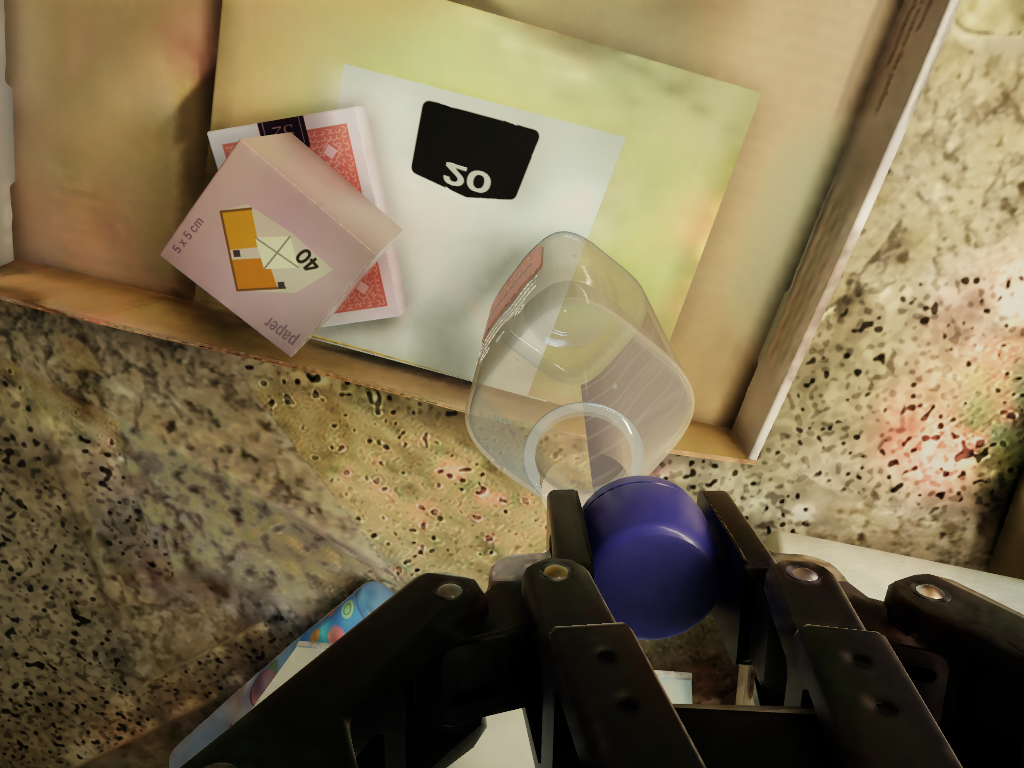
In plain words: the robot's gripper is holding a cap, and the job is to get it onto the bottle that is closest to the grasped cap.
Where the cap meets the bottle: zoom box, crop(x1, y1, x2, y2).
crop(440, 370, 790, 720)
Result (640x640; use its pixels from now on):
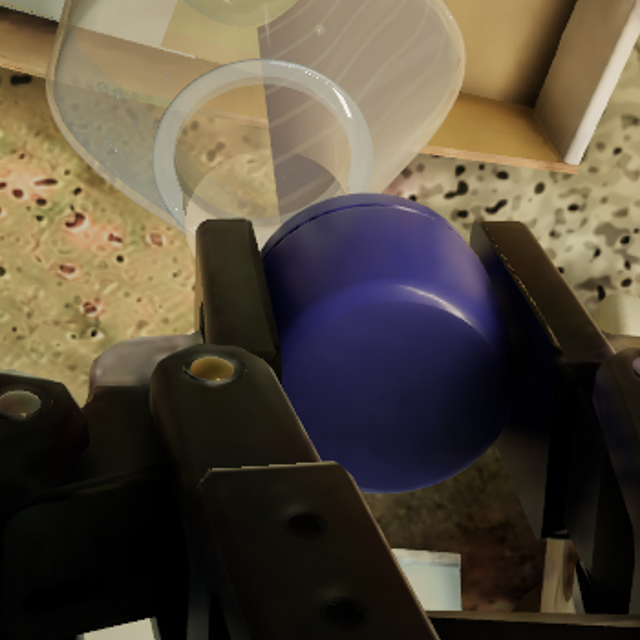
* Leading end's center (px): (361, 291)
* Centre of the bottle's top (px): (268, 224)
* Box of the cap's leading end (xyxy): [246, 188, 477, 387]
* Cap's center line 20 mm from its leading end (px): (387, 388)
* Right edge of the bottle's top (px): (352, 212)
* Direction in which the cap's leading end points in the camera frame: [0.02, -0.35, 0.94]
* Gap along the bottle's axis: 15.0 mm
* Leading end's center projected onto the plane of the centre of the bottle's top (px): (348, 229)
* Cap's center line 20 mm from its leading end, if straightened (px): (382, 391)

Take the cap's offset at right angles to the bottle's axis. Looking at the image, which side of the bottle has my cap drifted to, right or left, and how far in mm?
Right, 10.7 mm

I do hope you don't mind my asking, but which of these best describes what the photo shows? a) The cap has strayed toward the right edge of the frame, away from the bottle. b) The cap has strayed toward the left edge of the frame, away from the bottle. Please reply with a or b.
a

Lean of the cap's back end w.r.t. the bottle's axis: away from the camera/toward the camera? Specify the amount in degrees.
Toward, 1°

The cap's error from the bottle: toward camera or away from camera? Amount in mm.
Away from camera, 2.5 mm.

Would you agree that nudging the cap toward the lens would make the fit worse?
No
